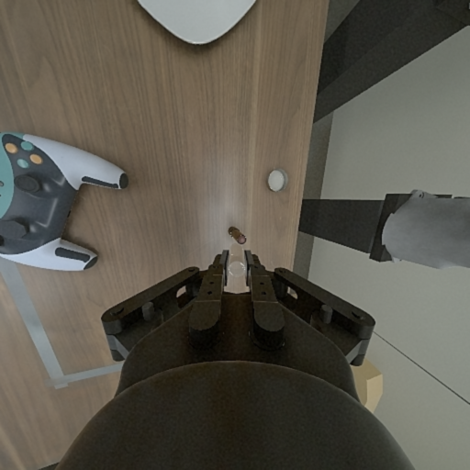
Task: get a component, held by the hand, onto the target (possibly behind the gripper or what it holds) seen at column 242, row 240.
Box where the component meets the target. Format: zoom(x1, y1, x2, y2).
zoom(180, 180, 280, 280)
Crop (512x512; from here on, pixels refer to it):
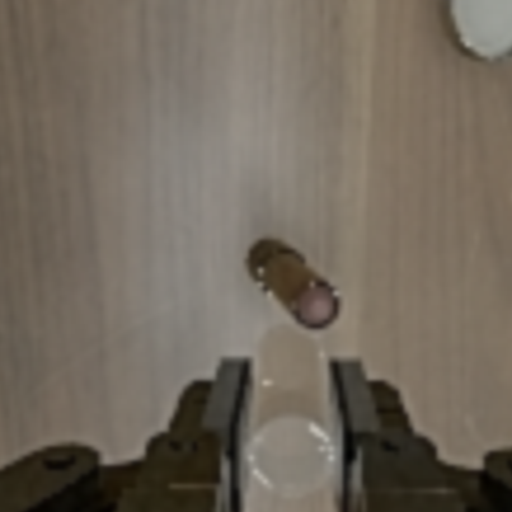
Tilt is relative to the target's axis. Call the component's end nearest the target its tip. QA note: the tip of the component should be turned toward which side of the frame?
Left
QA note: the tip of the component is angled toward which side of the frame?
Right
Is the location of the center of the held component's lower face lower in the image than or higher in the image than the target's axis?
Lower
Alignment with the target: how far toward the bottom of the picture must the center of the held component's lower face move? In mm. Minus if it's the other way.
-6.2
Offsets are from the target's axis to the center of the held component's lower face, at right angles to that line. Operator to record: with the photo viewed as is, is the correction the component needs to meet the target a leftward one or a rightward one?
Rightward
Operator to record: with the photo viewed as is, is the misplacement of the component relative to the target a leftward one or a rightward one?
Leftward
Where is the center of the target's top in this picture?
(320, 308)
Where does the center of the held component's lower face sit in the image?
(289, 356)
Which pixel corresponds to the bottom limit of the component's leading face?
(289, 388)
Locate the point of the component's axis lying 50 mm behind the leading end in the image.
(290, 450)
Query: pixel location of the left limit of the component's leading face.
(254, 356)
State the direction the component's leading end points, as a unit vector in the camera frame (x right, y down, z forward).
[0.01, -0.26, 0.96]
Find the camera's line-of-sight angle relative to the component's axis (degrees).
21°
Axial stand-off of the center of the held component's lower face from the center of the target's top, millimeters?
Can't tell exactly from this far: roughly 14 to 36 mm. A closer look would help.
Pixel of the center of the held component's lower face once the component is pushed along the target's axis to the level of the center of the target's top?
(271, 332)
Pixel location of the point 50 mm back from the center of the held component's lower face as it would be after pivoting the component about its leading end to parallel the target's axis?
(356, 444)
